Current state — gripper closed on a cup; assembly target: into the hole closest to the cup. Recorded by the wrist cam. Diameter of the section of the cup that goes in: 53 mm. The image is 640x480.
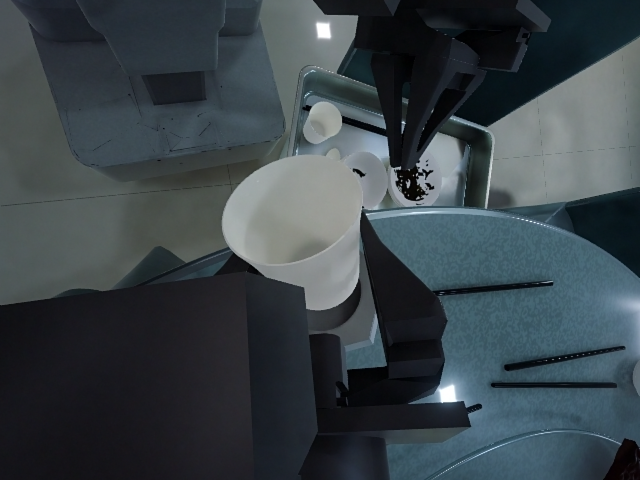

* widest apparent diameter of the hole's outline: 80 px
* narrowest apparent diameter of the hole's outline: 75 px
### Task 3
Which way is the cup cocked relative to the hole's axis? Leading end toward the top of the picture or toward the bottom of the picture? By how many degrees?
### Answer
down, 10.2 deg
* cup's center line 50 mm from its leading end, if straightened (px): (300, 245)
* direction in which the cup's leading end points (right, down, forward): [0.21, 0.57, 0.80]
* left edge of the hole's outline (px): (283, 292)
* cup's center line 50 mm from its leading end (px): (301, 230)
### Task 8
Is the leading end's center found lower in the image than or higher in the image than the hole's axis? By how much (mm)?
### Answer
higher, 2.2 mm
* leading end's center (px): (321, 275)
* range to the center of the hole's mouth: 22.2 cm
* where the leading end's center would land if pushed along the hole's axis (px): (329, 286)
